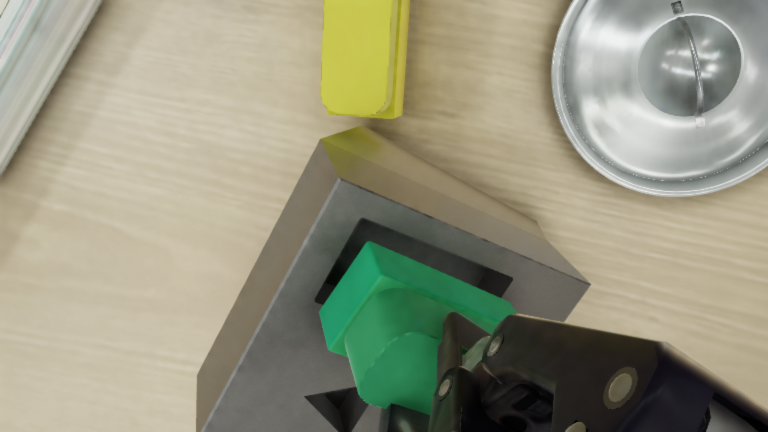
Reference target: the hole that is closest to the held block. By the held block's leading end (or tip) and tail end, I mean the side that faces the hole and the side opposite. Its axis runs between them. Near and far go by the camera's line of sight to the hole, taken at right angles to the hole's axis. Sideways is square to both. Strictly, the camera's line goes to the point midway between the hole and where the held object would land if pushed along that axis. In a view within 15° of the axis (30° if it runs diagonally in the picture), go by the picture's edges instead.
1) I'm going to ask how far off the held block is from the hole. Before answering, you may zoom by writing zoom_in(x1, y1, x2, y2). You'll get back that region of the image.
zoom_in(260, 82, 610, 432)
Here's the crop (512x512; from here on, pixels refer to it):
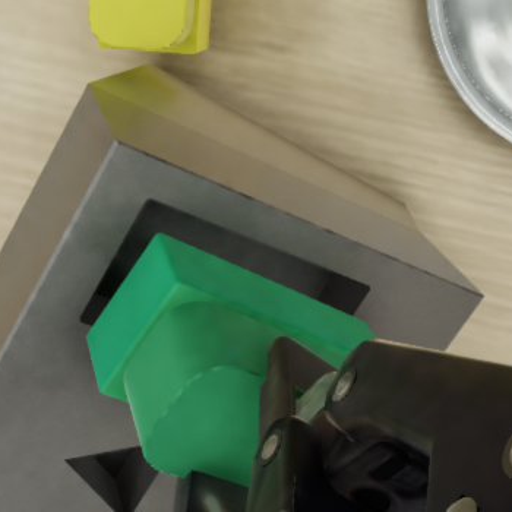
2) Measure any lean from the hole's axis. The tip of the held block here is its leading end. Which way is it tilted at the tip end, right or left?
right
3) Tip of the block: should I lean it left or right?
Left.
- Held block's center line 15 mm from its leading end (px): [251, 372]
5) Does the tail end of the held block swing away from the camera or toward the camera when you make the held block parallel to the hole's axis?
Toward
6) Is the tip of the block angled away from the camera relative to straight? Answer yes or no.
no
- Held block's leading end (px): [232, 329]
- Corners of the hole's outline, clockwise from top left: [147, 196], [372, 286], [300, 393], [77, 321]
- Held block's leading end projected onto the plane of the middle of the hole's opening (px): [220, 307]
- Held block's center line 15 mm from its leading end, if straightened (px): [252, 368]
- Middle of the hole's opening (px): [230, 303]
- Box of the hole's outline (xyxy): [77, 196, 372, 393]
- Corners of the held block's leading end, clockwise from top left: [158, 231], [367, 322], [293, 412], [84, 338]
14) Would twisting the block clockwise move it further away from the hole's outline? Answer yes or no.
Yes
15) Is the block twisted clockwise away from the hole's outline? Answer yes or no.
Yes
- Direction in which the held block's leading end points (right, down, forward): [-0.24, -0.50, 0.83]
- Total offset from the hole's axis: 2.8 mm
